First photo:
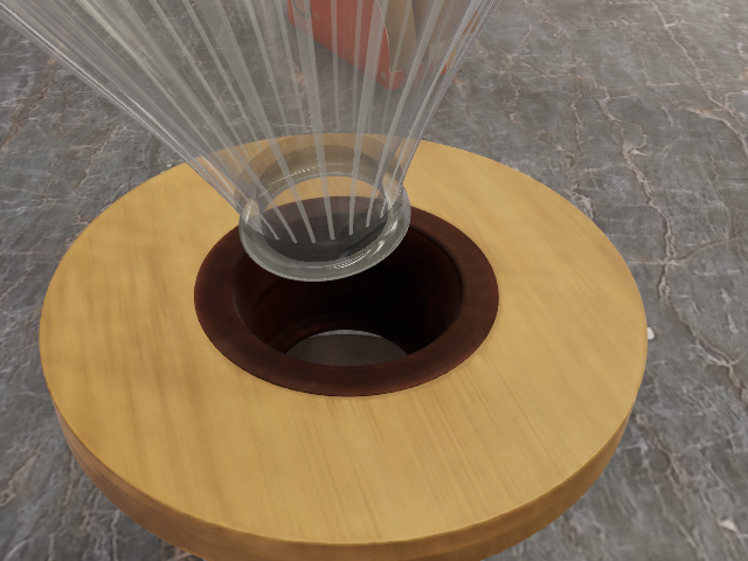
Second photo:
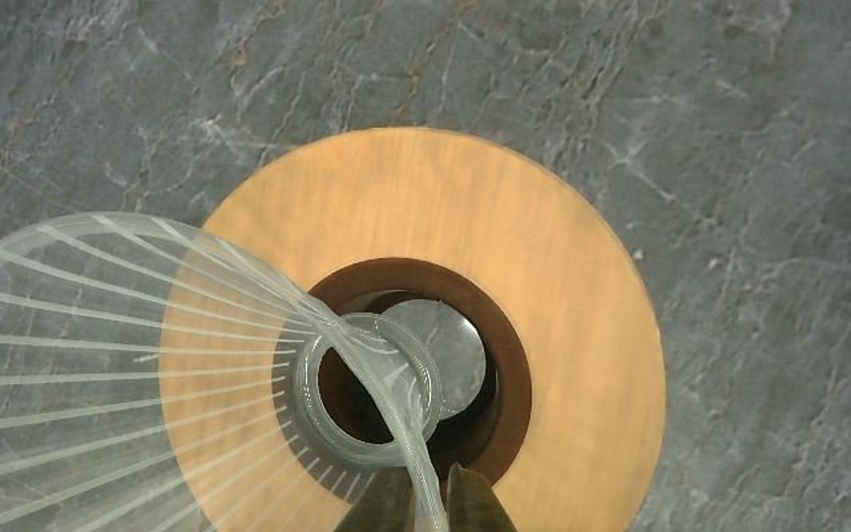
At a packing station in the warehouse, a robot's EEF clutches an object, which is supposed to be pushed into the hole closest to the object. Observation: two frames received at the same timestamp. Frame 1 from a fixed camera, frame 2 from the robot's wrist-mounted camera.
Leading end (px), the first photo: [325, 220]
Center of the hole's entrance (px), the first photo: [347, 281]
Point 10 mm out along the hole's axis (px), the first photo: [347, 243]
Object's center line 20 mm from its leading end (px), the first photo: [309, 139]
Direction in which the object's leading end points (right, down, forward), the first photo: [0.10, 0.67, 0.73]
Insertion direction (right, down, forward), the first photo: [-0.03, 0.76, 0.65]
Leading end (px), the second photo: [371, 386]
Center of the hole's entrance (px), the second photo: [397, 390]
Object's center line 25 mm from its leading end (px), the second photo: [316, 424]
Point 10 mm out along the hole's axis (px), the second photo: [387, 402]
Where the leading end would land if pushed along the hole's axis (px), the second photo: [386, 371]
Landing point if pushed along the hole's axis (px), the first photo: [326, 273]

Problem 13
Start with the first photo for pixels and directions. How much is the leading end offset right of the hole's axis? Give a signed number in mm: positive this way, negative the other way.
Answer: -4

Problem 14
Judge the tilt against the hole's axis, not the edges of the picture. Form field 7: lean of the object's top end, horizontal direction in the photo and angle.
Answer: Left, 8°

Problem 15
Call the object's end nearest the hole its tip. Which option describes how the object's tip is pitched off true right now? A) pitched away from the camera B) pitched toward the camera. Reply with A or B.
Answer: A

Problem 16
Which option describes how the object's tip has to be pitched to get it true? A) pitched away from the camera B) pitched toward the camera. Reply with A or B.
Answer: B

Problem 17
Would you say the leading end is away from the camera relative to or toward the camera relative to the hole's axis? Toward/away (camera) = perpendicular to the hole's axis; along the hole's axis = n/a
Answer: Away

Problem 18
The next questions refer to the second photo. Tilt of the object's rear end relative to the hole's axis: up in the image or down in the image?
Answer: Down

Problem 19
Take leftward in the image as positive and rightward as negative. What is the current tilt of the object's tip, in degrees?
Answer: -10°

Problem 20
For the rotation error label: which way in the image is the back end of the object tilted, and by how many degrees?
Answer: Left, 10°
